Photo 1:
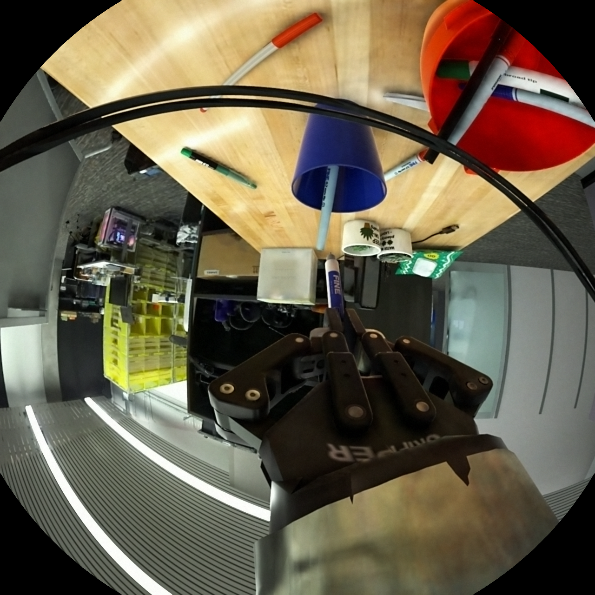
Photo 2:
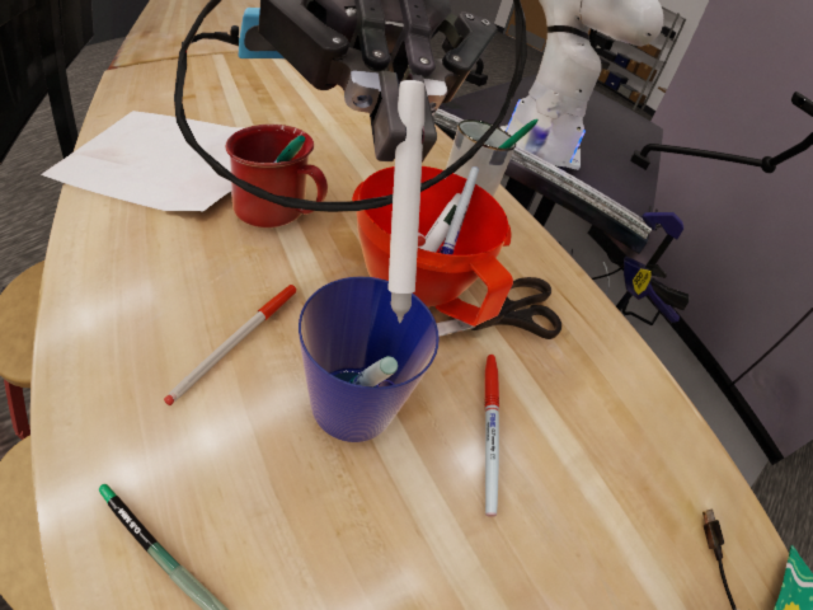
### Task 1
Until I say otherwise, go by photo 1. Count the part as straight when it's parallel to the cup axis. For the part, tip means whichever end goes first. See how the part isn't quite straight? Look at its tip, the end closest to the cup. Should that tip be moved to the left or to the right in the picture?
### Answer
Right
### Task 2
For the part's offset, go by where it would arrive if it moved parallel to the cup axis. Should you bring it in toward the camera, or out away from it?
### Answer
In toward the camera
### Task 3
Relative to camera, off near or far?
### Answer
Far
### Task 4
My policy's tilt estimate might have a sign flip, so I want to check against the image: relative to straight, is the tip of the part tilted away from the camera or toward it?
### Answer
The tip is tilted away from the camera.
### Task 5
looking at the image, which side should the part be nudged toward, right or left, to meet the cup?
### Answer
right
